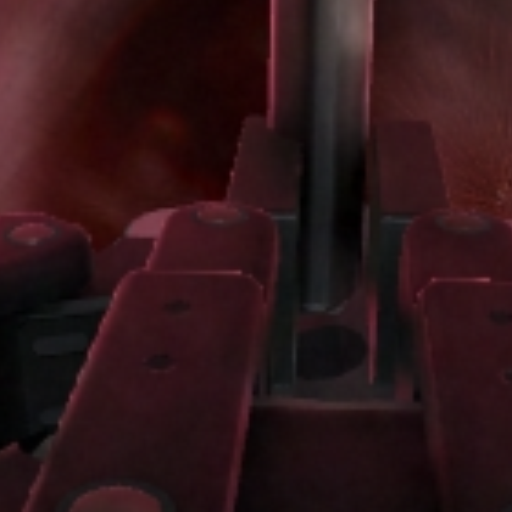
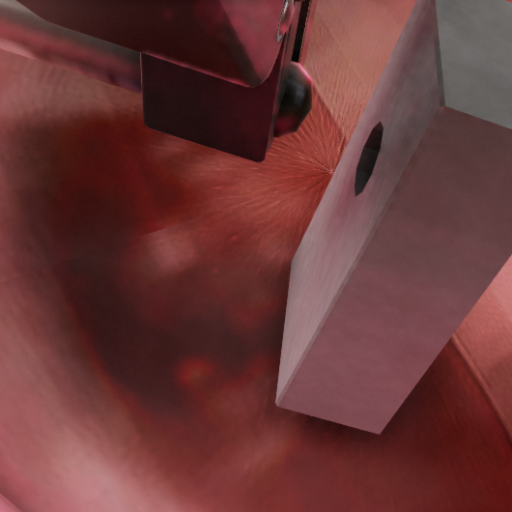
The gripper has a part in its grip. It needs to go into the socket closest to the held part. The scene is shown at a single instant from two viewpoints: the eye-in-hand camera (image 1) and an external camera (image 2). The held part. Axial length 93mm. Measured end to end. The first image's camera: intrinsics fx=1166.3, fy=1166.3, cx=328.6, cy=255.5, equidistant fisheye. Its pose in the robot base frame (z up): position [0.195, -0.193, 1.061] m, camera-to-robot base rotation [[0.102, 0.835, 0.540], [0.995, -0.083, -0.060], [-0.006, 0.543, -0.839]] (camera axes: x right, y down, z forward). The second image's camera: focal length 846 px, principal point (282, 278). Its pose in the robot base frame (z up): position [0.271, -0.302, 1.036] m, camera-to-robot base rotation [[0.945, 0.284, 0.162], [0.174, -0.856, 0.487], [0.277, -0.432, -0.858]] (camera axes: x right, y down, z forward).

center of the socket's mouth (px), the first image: (322, 351)
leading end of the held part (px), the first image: (312, 310)
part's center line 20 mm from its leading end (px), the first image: (316, 176)
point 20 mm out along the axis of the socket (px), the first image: (307, 241)
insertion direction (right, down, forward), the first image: [0.10, 0.84, 0.54]
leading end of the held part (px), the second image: (311, 108)
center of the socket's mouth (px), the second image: (367, 159)
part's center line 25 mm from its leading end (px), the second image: (173, 64)
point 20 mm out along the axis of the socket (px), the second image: (262, 124)
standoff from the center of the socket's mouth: 13.4 mm
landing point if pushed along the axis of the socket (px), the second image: (384, 133)
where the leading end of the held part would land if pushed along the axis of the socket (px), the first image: (322, 384)

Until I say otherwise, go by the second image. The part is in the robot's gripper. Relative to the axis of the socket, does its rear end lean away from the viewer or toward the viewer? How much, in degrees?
12.6° away

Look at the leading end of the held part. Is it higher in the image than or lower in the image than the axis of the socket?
higher

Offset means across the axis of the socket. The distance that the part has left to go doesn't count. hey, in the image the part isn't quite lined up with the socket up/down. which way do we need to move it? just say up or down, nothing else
down

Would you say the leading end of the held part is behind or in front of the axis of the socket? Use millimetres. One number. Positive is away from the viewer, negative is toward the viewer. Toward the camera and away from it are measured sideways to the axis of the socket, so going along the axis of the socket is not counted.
-6.0

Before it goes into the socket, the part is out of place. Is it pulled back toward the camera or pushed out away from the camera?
Pulled back
